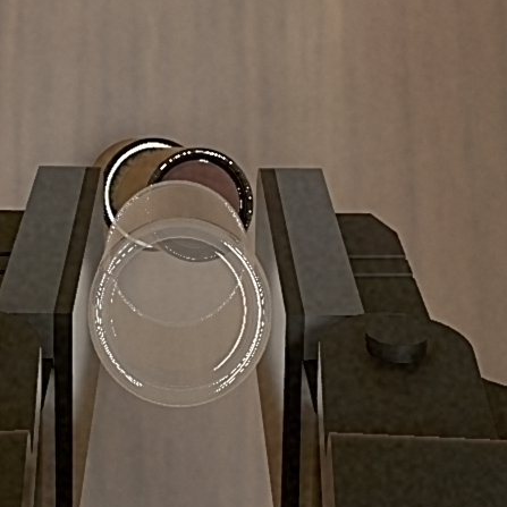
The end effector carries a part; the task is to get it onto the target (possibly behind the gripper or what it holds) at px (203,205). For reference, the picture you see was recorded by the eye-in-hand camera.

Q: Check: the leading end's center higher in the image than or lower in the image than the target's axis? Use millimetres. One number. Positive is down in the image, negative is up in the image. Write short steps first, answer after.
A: Leading end at [176, 251], target at [203, 205]
Gap along the axis ≈ 2.4 mm
Pushed straight on, it lands at [173, 250]
Its miss has a component of 44.4 px down in the image
Scale that way ≈ 7.84 px/mm
Offset = 44.4 / 7.84 = 5.7 mm
Answer: +5.7
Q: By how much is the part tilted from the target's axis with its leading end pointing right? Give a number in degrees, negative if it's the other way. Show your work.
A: Leading end at [176, 251]
50 mm back along its center line: [180, 308]
If it were straight, that would be at [264, 290]
The difference has a component of 83.5 px left
At about 10.36 px/mm, that's 83.5 / 10.36 = 8.1 mm
Its back end leans asin(8.1 / 50) = 9° that way, so its leading end points right
Answer: +9
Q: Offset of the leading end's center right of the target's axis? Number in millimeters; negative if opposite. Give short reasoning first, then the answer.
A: Leading end at [176, 251], target at [203, 205]
Gap along the axis ≈ 2.4 mm
Pushed straight on, it lands at [173, 250]
Its miss has a component of 29.7 px left
Scale that way ≈ 7.52 px/mm
Offset = 29.7 / 7.52 = 3.9 mm
Answer: -3.9
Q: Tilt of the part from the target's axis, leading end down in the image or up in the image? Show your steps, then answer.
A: Leading end at [176, 251]
50 mm back along its center line: [180, 308]
If it were straight, that would be at [264, 290]
The difference has a component of 17.2 px down in the image
At about 10.93 px/mm, that's 17.2 / 10.93 = 1.6 mm
Its back end leans asin(1.6 / 50) = 2° that way, so its leading end points up in the image
Answer: Up
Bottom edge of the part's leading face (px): [176, 324]
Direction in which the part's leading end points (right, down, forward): [-0.02, 0.14, 0.99]
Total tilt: 9 degrees
